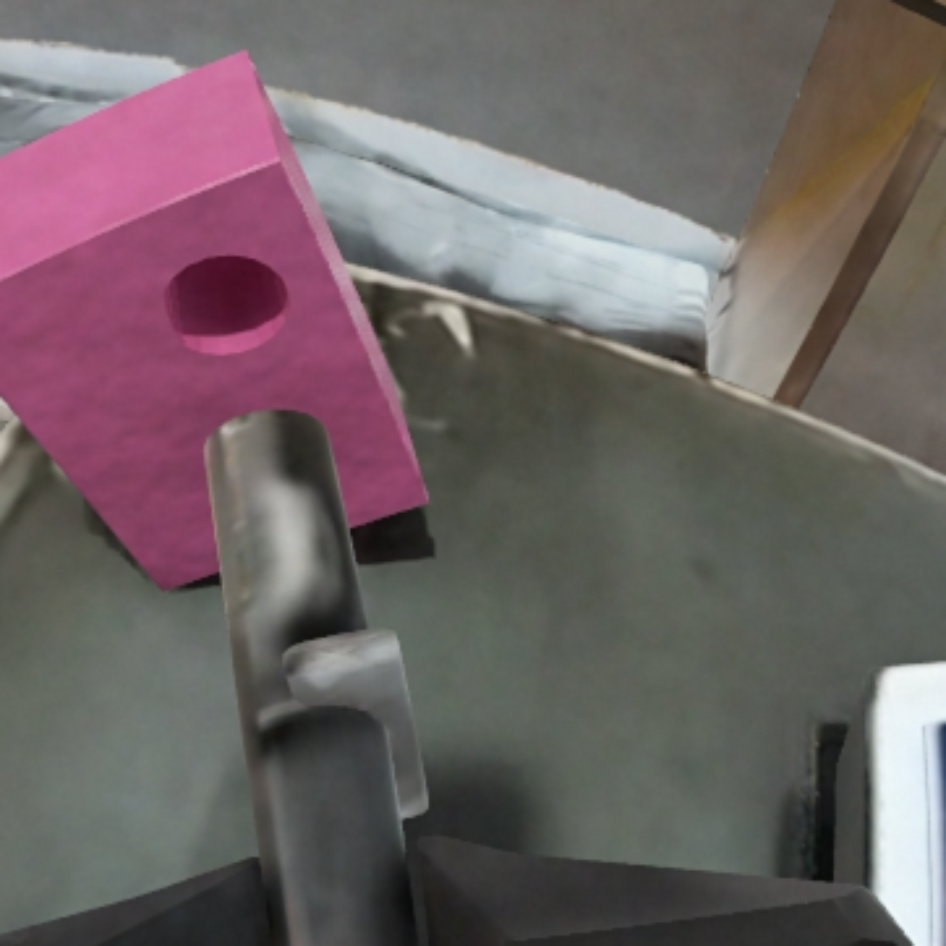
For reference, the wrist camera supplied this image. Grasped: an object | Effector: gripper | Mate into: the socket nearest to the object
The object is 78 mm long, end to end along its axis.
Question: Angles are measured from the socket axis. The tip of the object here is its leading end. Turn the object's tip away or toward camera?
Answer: away
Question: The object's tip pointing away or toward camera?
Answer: toward
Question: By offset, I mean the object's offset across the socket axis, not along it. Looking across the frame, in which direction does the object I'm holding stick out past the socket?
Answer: To the right.
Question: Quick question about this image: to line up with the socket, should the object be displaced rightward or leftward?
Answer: It should be displaced leftward.
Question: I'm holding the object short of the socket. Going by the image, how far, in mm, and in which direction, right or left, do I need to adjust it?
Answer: 2.1 mm, left
